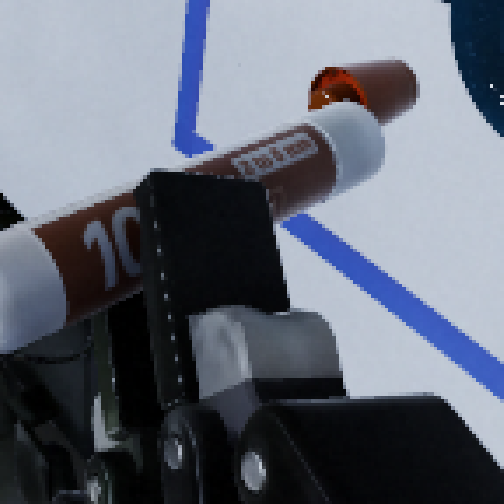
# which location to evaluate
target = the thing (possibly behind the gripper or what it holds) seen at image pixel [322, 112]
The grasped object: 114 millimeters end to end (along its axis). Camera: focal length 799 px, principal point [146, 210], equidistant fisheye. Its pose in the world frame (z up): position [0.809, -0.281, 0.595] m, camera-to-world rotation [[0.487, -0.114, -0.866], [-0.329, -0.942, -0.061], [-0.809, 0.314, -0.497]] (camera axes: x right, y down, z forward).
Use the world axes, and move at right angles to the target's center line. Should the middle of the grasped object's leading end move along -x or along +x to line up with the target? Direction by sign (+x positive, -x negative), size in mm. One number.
-9.4
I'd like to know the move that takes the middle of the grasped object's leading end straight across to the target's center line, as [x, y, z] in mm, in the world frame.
[-9.4, 7.9, 0.0]
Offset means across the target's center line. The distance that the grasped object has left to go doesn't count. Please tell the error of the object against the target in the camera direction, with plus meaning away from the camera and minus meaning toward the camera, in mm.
-8.9 mm
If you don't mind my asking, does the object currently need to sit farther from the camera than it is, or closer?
farther
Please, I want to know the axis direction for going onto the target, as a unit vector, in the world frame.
[0.00, 0.00, -1.00]
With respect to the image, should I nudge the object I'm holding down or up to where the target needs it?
up
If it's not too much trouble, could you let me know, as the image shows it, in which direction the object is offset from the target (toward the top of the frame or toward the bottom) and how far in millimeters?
Toward the bottom of the frame, 8.3 mm
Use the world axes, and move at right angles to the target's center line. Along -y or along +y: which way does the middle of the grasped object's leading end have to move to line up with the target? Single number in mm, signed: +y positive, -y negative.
7.9
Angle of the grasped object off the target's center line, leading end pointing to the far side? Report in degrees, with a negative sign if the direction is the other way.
5
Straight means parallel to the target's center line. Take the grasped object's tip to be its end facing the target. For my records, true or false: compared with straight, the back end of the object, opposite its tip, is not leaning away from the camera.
True
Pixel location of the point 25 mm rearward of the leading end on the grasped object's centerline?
[276, 174]
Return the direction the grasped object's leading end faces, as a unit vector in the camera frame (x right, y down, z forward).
[0.76, -0.31, 0.57]
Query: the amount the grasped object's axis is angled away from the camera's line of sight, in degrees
40
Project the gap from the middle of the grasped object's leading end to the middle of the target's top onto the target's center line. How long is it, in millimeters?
3.4 mm
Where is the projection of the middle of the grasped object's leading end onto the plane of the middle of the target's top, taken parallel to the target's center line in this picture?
[361, 137]
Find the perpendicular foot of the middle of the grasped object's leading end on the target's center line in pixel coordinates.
[312, 115]
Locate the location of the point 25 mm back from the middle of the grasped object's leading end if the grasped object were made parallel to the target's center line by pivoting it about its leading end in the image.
[268, 174]
